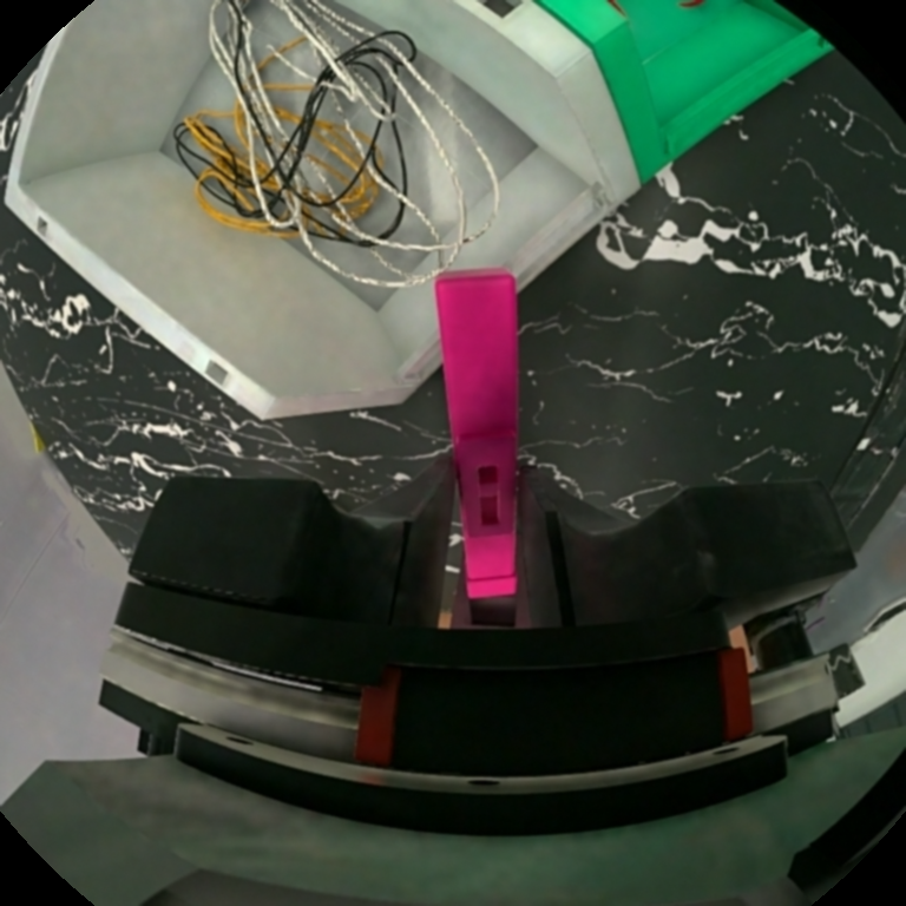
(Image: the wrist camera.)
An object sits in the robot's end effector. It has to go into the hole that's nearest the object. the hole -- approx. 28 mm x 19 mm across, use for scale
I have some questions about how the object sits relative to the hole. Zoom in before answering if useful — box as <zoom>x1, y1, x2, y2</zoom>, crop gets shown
<zoom>390, 500, 590, 700</zoom>
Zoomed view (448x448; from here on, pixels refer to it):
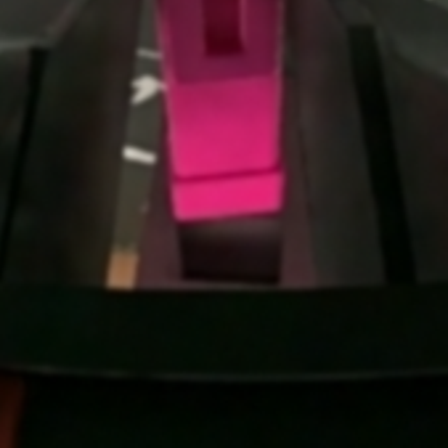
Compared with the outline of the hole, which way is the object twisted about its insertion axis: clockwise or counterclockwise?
It's twisted counterclockwise.
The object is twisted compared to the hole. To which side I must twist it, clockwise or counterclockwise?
Clockwise
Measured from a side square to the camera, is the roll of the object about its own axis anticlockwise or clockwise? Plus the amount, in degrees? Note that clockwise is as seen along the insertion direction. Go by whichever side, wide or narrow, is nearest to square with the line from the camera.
Anticlockwise, 5°
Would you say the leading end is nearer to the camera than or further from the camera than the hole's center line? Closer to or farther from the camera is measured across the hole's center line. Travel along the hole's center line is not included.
Further
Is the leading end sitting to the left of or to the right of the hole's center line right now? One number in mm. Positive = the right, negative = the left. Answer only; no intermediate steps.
1
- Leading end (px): (225, 189)
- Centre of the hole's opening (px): (226, 249)
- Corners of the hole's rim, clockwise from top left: (174, 213), (285, 219), (281, 286), (164, 279)
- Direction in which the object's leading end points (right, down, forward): [0.09, 0.77, 0.63]
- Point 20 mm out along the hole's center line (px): (224, 209)
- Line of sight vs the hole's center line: 28°
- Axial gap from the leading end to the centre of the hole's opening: 19 mm
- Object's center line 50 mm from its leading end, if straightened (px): (219, 51)
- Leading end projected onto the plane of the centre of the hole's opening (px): (227, 229)
